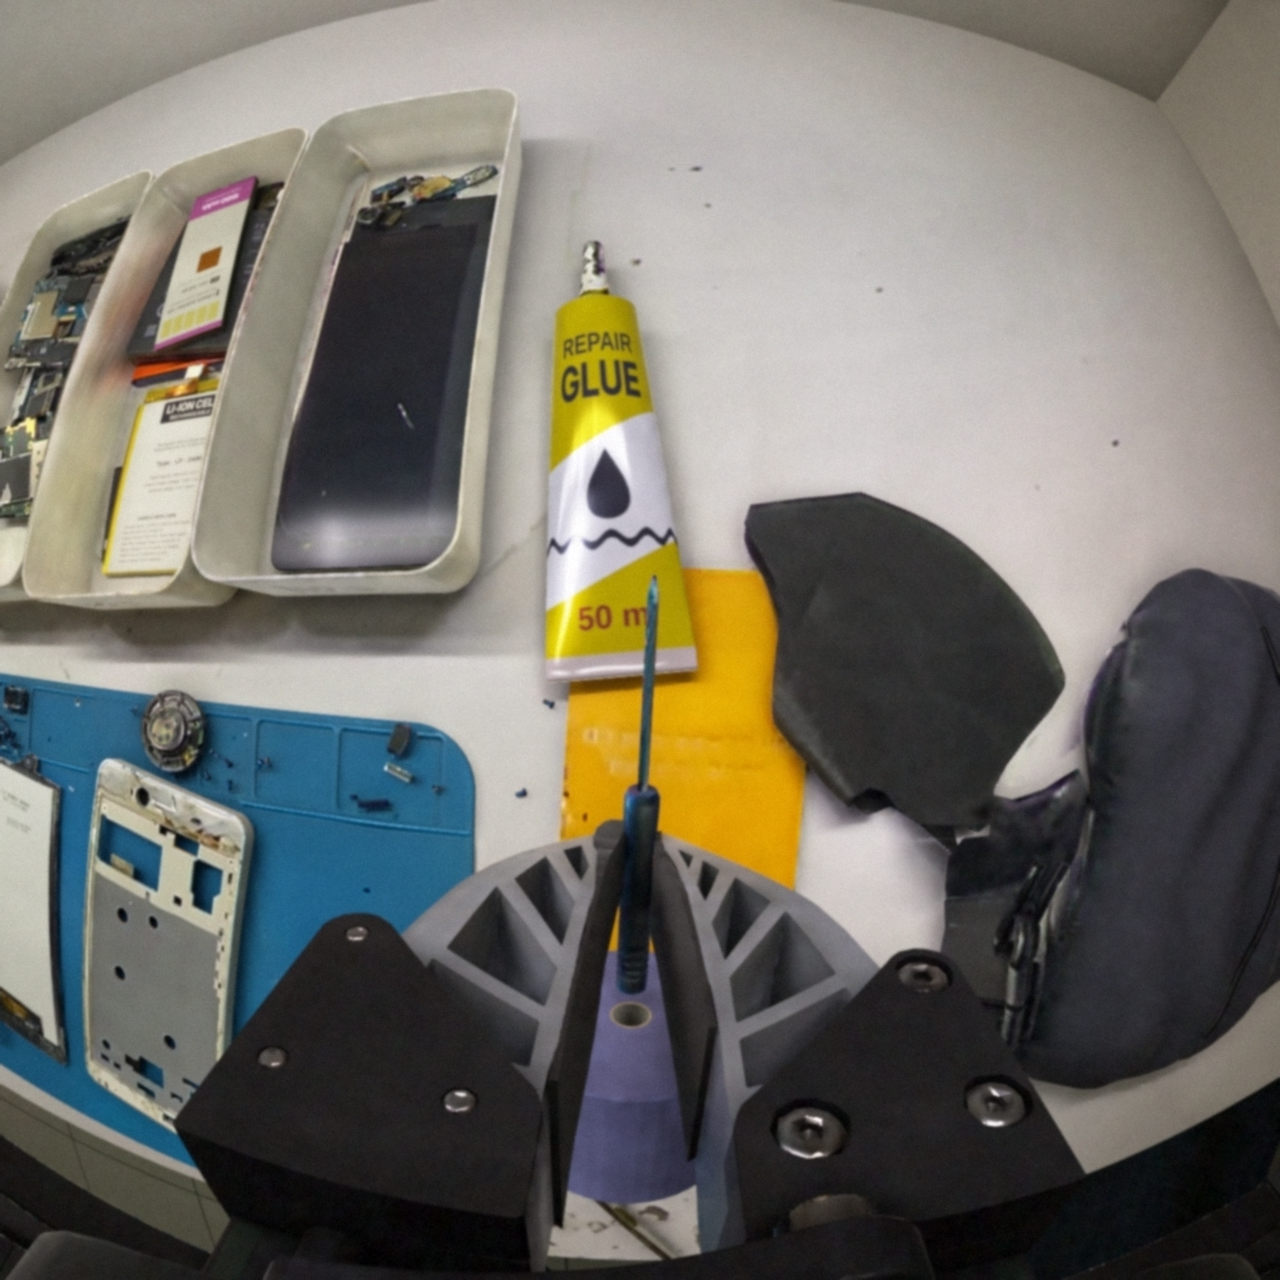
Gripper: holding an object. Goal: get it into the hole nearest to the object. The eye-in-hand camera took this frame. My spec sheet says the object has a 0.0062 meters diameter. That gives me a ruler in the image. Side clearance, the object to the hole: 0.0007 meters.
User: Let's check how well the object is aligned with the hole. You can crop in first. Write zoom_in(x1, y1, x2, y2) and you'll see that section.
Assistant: zoom_in(500, 870, 710, 1080)
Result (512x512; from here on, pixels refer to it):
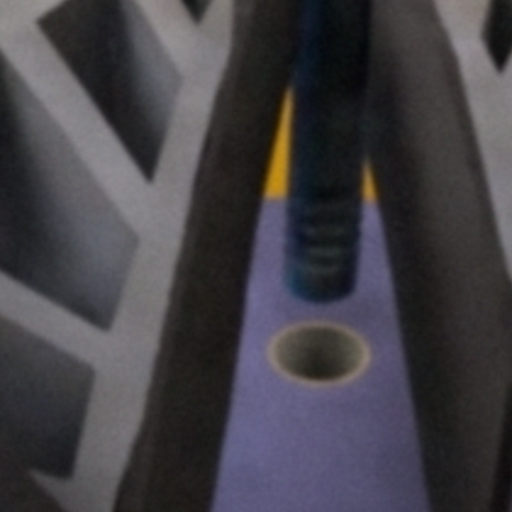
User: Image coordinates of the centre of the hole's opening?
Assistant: [318, 353]
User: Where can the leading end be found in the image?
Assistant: [319, 283]
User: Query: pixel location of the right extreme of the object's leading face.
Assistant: [357, 285]
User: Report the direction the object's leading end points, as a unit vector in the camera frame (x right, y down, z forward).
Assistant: [-0.05, 0.97, 0.23]
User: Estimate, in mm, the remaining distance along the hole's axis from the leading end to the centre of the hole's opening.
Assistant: 8 mm
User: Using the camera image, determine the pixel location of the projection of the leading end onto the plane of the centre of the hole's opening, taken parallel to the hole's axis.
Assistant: [315, 350]
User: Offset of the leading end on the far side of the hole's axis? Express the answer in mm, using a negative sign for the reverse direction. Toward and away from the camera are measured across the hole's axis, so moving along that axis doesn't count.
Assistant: 0
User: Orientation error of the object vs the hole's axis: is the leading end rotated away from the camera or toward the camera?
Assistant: away
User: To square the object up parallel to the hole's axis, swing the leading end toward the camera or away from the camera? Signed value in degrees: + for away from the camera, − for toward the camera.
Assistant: -5
